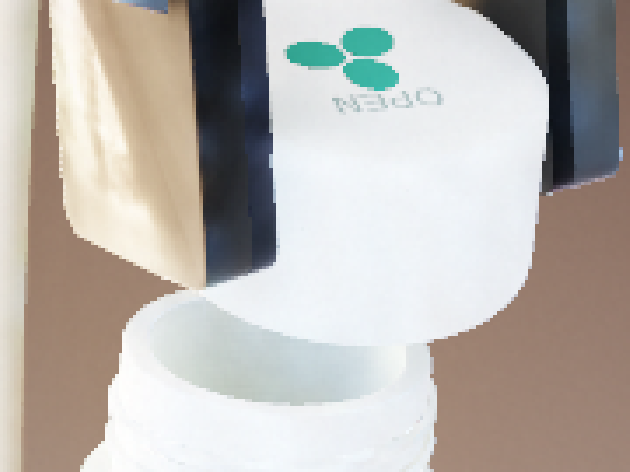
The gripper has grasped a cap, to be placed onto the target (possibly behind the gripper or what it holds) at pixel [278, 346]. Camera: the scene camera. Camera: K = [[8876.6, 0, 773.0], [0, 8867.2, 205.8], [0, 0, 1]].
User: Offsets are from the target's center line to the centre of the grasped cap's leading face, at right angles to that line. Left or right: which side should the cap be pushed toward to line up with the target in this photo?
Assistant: left
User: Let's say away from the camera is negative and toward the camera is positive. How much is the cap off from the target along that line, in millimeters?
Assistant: -7.4 mm
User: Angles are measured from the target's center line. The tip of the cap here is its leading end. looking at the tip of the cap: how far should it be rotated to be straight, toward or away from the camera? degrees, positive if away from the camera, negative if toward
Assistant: -7.3°
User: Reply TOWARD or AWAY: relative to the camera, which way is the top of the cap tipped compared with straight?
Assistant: TOWARD
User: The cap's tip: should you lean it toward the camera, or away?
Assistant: toward
